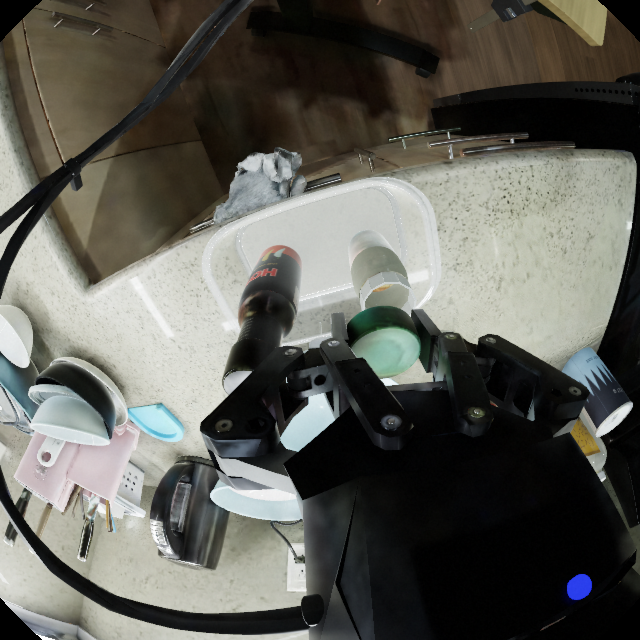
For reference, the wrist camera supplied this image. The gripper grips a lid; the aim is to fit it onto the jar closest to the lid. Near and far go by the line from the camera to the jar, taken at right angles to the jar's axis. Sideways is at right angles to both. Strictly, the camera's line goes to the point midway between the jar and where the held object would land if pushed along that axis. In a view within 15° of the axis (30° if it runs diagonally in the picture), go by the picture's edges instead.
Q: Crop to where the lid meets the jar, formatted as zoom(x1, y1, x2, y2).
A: zoom(310, 220, 450, 360)
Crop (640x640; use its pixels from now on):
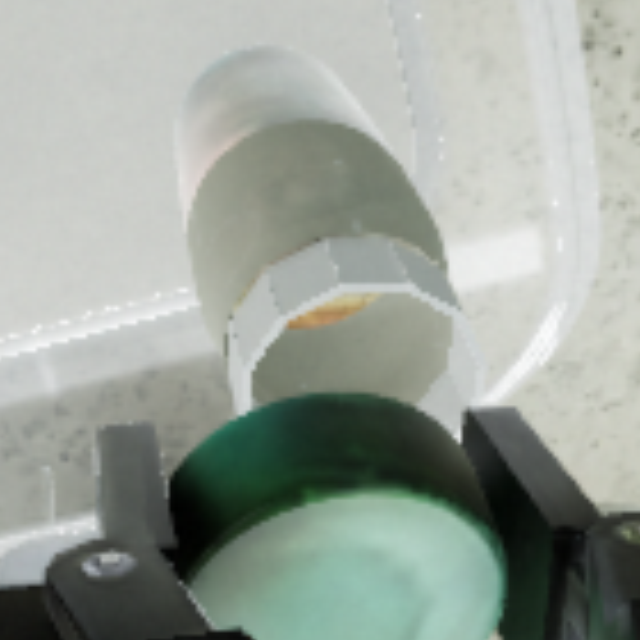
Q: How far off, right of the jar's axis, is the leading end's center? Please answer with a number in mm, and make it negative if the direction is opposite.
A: -11.3
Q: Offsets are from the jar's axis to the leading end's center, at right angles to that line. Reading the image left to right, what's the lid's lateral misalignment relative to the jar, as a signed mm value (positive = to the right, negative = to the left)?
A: -11.3 mm
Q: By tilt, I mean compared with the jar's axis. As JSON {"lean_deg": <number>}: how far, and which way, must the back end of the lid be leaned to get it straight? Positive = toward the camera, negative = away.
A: {"lean_deg": 3}
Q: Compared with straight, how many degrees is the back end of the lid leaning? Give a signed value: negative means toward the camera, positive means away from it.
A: +3°
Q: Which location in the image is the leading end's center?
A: (314, 521)
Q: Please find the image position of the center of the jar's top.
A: (364, 394)
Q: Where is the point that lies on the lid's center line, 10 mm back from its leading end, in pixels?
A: (328, 577)
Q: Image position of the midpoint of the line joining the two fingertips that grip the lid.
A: (304, 477)
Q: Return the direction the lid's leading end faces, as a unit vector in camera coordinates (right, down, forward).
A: [-0.01, -0.63, 0.78]
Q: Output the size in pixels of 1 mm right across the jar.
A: 7.0
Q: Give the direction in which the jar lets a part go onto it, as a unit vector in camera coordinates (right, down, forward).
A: [0.00, -0.59, 0.81]
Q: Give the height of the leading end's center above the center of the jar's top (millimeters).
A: 27.2
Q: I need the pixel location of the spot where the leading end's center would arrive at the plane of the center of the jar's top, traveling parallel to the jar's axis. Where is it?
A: (283, 401)
